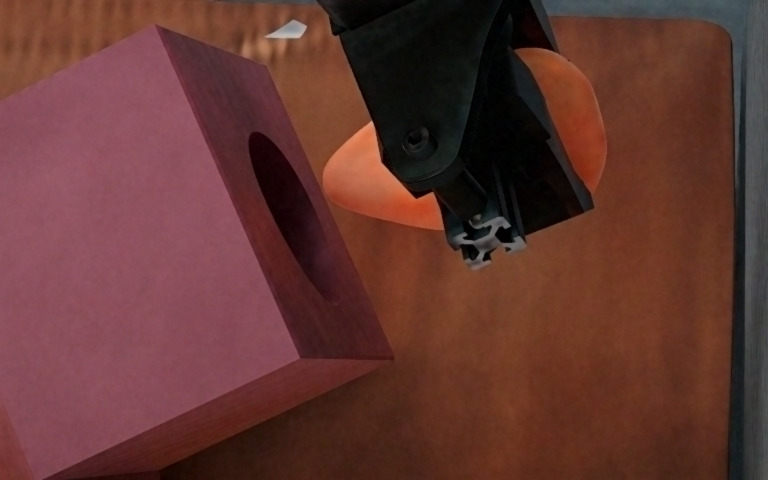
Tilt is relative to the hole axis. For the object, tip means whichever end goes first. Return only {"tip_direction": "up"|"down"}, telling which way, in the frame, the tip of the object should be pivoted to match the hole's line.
{"tip_direction": "down"}
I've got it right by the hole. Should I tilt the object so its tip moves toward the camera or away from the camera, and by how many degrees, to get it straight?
Tip away from the camera, 9.6°
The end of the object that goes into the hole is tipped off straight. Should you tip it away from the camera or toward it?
away
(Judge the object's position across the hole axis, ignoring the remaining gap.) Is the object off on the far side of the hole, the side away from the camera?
Yes
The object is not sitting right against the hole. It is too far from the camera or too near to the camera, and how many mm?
Too far from the camera, by 2.0 mm.
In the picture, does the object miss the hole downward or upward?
It misses upward in the picture.
